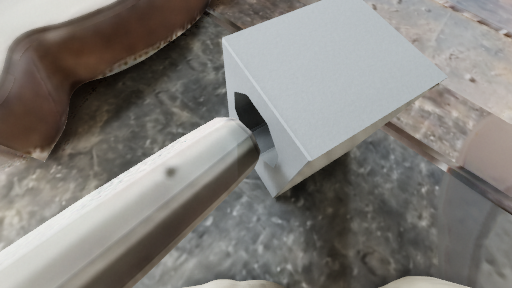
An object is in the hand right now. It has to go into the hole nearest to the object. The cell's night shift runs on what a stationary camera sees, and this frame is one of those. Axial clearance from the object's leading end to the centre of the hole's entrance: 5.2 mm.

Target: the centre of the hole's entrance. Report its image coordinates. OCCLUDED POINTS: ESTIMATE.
(254, 130)
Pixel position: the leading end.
(242, 138)
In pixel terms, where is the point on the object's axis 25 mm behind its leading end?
(187, 180)
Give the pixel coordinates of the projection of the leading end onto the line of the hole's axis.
(242, 136)
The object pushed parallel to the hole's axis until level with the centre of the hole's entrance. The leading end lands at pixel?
(253, 132)
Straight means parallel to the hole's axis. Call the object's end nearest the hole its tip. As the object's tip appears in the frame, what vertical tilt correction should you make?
Tip tilted down
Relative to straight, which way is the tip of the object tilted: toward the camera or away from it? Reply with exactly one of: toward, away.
away
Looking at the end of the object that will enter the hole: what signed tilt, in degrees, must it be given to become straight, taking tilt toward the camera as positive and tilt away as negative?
16°
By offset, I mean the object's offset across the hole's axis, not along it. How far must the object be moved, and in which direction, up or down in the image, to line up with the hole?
0.6 mm up
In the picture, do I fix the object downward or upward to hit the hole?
Fix it upward in the picture.
